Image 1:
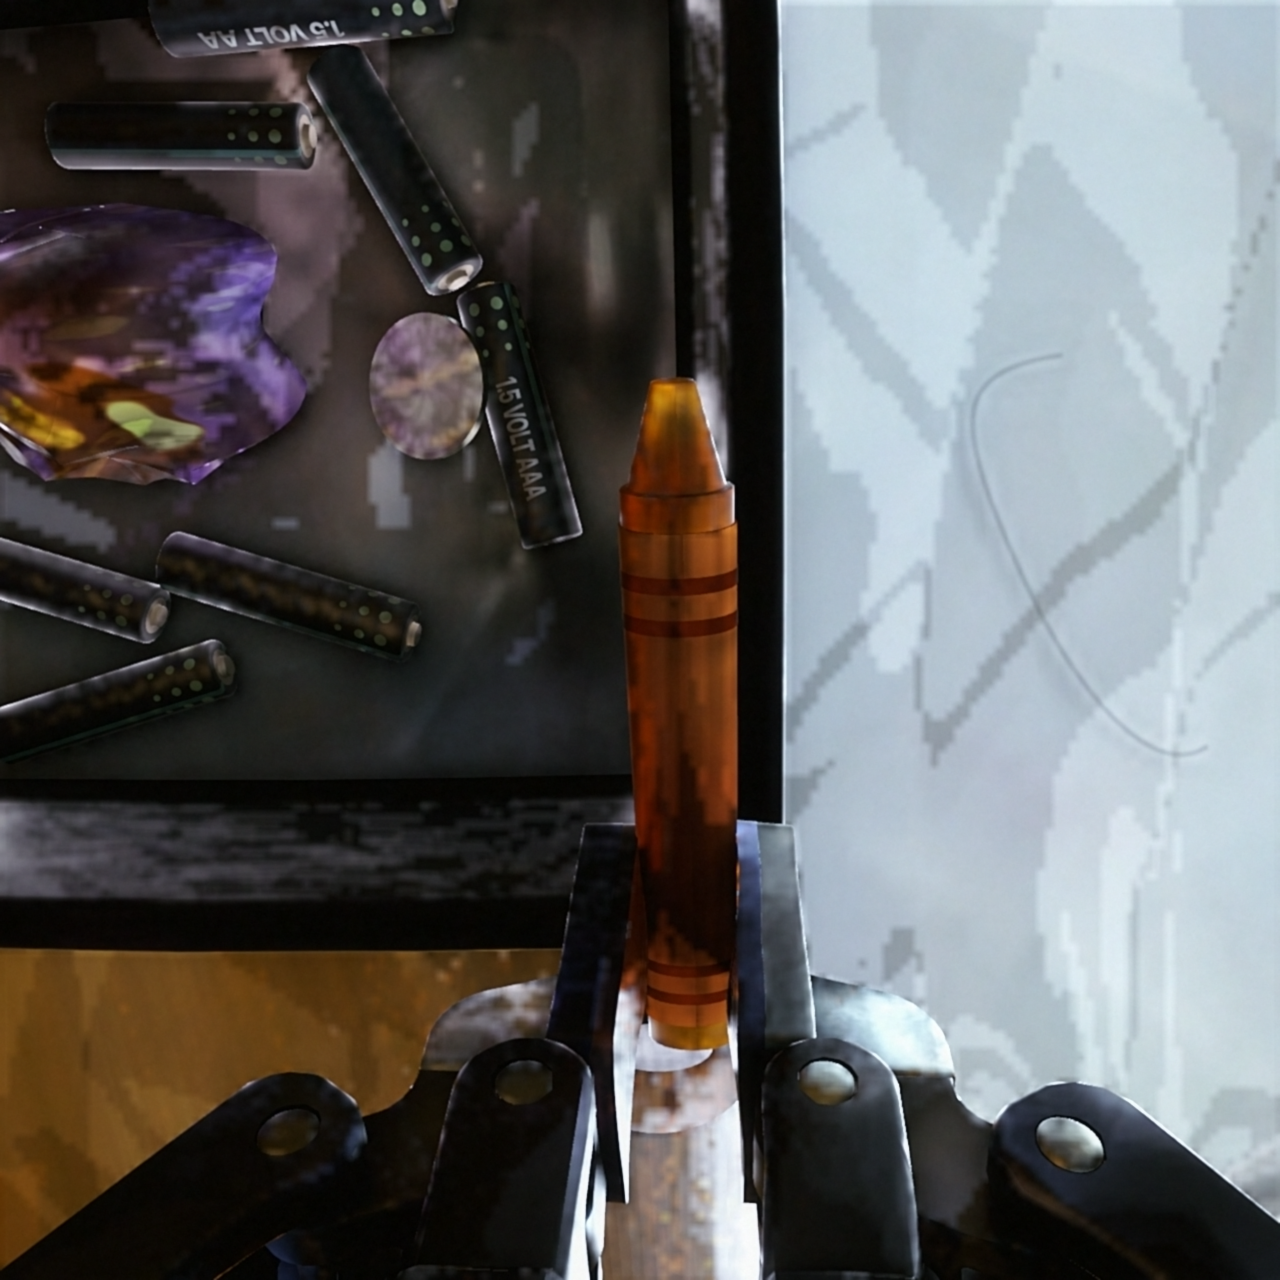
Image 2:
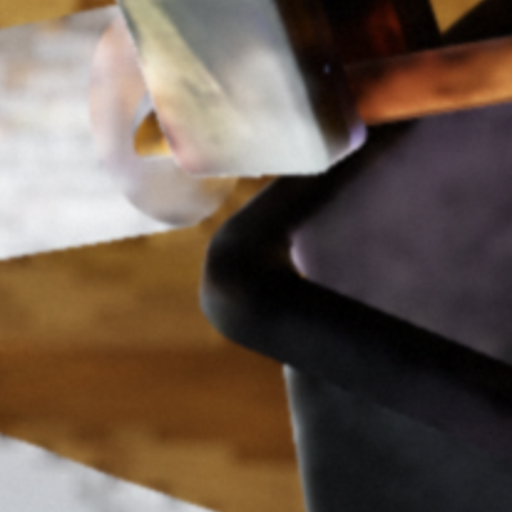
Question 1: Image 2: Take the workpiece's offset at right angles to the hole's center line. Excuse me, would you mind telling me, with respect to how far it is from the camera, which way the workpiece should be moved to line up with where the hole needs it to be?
Farther from the camera
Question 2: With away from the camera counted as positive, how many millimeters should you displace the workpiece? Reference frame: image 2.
4 mm
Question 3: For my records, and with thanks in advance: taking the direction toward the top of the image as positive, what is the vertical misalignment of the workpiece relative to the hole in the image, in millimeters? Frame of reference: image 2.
-2 mm
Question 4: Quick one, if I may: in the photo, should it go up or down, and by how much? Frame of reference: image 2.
Up, 2 mm
